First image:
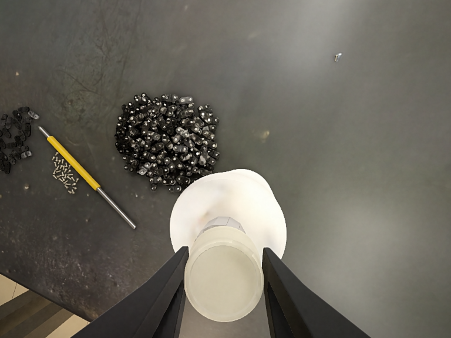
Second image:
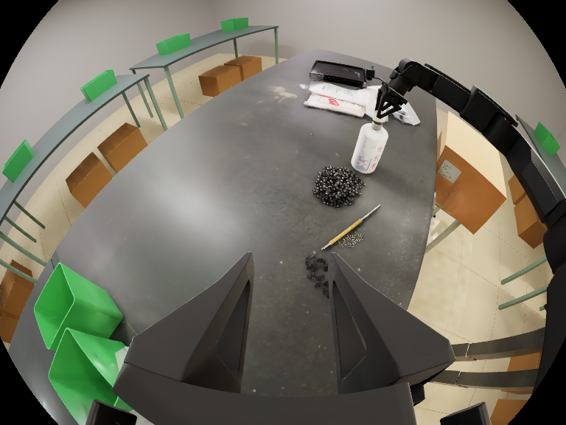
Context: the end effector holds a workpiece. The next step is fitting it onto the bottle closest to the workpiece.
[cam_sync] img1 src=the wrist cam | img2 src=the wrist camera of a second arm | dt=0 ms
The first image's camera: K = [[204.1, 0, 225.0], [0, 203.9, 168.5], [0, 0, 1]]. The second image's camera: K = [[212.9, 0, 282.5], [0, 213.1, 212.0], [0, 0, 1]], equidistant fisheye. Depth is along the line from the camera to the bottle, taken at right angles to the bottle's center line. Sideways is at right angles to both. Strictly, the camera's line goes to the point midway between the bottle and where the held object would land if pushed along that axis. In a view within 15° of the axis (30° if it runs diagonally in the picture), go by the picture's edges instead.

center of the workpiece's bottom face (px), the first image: (224, 260)
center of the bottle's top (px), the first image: (218, 250)
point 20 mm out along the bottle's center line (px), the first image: (211, 266)
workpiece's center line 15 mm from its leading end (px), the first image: (223, 271)
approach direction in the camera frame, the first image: [0.15, -0.02, 0.99]
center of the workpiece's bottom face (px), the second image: (378, 120)
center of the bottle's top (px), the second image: (377, 122)
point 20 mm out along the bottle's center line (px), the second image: (379, 117)
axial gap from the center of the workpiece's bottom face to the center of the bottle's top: 8.3 mm
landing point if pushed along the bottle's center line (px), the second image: (378, 122)
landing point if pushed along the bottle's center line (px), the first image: (226, 254)
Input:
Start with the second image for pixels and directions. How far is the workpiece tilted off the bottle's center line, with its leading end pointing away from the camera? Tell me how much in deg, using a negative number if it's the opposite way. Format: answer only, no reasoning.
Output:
-6
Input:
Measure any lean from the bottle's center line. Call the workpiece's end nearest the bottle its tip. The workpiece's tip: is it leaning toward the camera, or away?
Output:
toward
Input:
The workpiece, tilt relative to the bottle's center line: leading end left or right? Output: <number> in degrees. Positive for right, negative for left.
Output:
8
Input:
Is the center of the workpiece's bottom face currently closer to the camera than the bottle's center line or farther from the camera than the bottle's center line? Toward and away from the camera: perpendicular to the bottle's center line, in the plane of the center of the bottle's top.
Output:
farther
